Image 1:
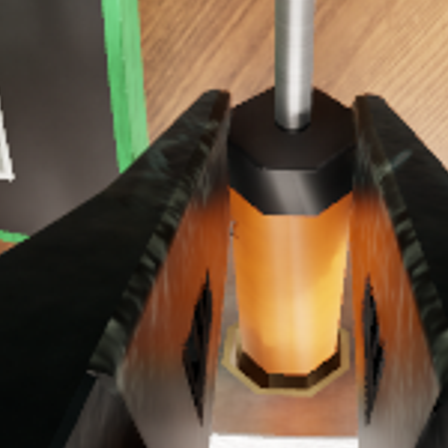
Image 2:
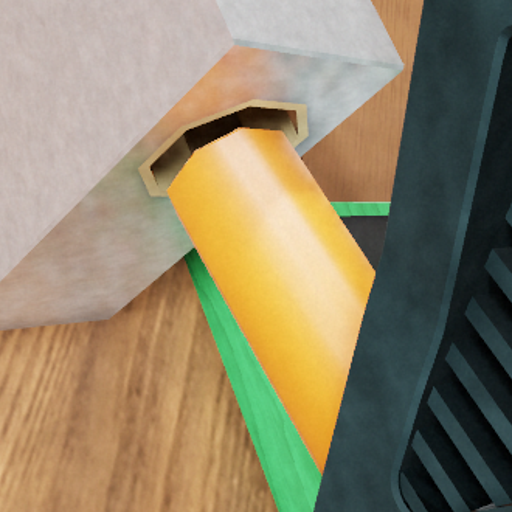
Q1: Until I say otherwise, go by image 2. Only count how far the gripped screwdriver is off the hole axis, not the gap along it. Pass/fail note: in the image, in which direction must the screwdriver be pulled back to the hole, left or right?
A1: Right

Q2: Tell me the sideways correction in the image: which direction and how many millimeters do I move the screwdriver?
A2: Right, 1.0 mm

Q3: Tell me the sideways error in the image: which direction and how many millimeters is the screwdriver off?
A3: Left, 1.0 mm

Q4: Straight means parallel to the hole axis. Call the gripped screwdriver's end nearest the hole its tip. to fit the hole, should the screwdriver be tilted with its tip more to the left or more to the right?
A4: right

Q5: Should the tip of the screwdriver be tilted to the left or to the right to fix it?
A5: The tip should be tilted to the right.

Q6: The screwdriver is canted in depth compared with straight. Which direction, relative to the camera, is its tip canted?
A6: Away from the camera
